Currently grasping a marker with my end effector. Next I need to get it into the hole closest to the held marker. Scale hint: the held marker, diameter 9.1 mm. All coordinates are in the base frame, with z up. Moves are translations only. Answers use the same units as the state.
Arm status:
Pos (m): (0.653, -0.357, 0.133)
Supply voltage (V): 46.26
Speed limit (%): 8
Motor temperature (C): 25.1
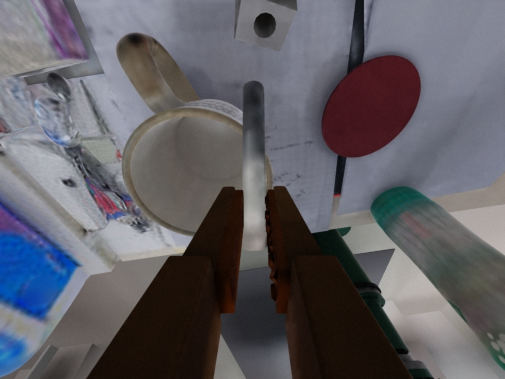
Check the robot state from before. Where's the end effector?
(0.653, -0.357, 0.133)
